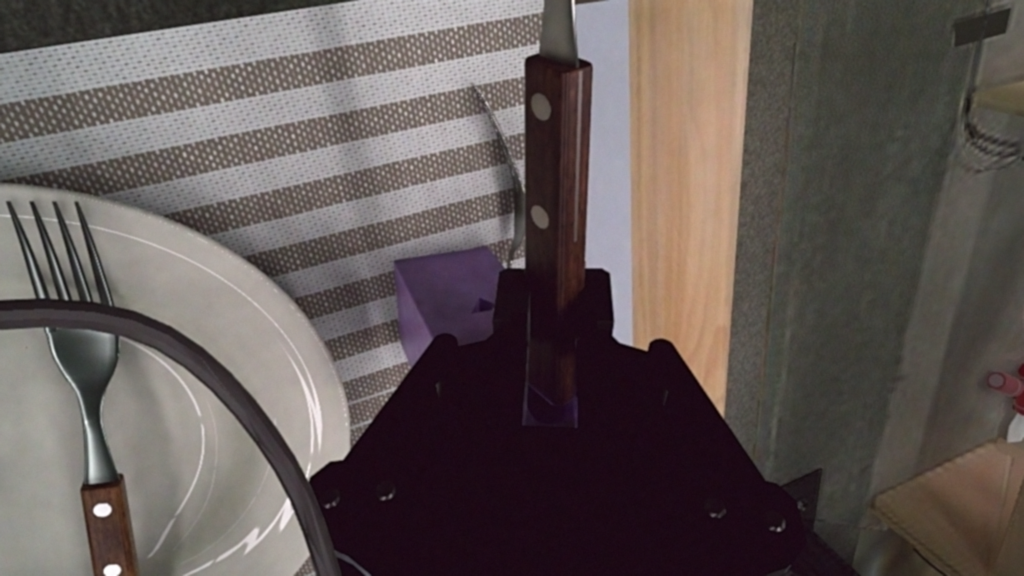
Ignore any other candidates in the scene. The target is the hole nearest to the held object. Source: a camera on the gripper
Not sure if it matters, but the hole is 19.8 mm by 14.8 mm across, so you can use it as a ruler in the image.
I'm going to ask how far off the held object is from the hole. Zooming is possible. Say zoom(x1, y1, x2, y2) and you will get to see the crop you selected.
zoom(440, 220, 680, 460)
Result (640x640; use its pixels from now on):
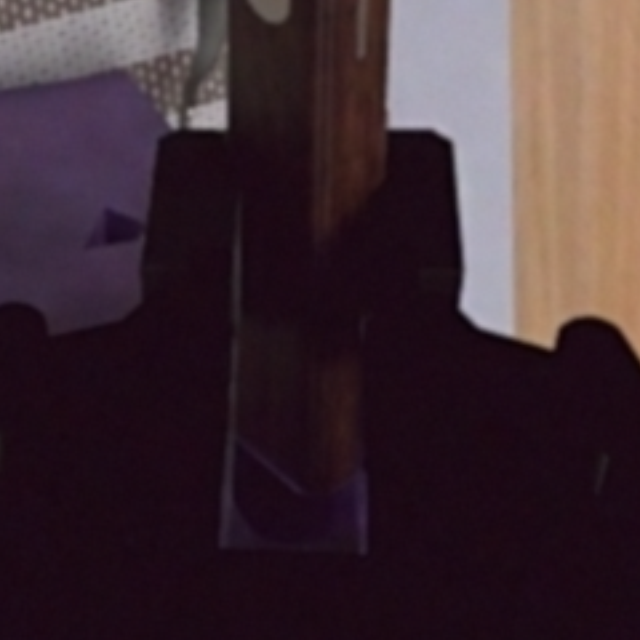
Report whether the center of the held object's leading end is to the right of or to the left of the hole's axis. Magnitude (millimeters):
0.3 mm right
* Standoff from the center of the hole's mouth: 3.4 mm
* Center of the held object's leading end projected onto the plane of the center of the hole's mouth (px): [297, 483]
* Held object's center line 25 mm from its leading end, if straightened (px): [304, 251]
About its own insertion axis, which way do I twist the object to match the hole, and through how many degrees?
Clockwise, through 19 degrees.
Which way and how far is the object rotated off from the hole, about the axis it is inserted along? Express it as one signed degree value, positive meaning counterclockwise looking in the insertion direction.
+19°
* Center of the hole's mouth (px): [294, 481]
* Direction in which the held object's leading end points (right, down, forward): [0.02, 0.80, 0.60]
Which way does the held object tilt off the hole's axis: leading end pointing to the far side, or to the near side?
Far side
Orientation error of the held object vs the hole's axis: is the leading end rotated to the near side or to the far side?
Far side
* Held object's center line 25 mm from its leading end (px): [302, 277]
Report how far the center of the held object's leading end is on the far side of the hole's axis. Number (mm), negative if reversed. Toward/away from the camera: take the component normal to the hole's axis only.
-0.4
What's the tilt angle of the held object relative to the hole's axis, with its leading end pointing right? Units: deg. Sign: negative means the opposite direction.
0
